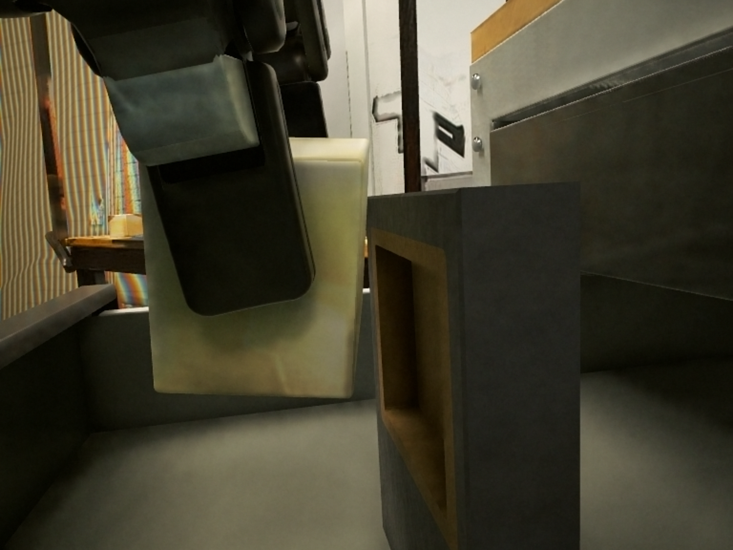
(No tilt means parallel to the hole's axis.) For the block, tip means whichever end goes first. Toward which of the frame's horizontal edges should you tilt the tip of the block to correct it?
Toward the top edge

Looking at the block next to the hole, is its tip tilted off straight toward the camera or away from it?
Its tip is tilted off toward the camera.

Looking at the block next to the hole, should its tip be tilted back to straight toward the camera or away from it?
Its tip should be tilted back away from the camera.

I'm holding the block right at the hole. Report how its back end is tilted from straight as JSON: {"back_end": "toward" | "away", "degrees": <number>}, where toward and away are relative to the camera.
{"back_end": "away", "degrees": 10}

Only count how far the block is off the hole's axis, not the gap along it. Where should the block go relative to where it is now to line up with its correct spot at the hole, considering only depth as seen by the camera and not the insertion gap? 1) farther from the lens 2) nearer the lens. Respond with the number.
1

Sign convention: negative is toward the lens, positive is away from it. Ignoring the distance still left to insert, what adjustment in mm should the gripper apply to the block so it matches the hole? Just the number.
6.0

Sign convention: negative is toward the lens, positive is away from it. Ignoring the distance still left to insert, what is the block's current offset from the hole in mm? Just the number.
-6.0

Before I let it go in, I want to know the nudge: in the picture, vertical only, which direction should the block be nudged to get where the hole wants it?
Down
